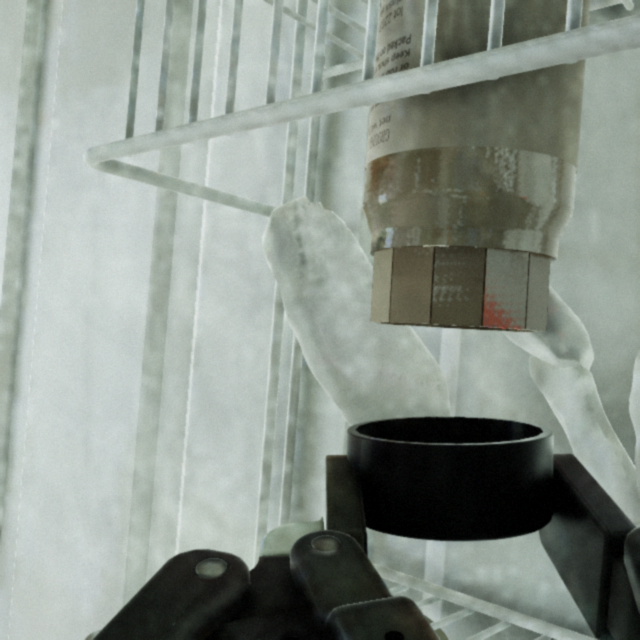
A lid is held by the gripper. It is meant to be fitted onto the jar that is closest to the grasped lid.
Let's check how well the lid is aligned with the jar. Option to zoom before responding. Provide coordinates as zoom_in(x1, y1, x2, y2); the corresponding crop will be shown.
zoom_in(310, 240, 620, 550)
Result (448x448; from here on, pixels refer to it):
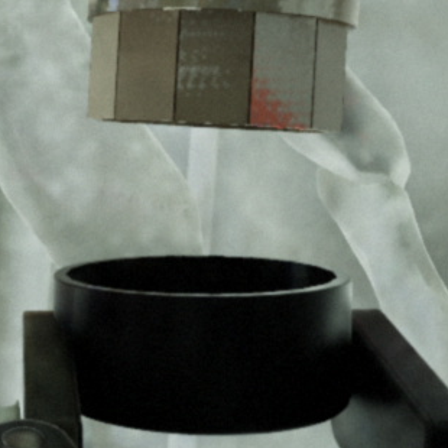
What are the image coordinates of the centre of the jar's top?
(211, 126)
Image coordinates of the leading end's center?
(198, 272)
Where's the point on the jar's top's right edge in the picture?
(342, 135)
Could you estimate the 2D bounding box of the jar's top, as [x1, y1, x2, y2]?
[89, 118, 339, 135]
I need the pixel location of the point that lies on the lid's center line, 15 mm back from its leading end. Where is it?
(200, 370)
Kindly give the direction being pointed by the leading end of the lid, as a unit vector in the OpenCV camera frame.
[-0.02, -1.00, 0.01]
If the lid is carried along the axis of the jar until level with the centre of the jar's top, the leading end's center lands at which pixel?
(207, 126)
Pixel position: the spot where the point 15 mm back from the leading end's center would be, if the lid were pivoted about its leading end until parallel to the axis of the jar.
(192, 370)
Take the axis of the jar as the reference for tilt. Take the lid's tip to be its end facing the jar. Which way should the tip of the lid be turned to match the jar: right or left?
Right
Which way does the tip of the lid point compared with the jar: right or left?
Left
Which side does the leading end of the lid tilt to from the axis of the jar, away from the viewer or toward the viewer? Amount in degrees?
toward, 1°
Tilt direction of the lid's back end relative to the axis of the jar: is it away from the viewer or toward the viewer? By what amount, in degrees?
away, 1°
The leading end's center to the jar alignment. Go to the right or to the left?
right
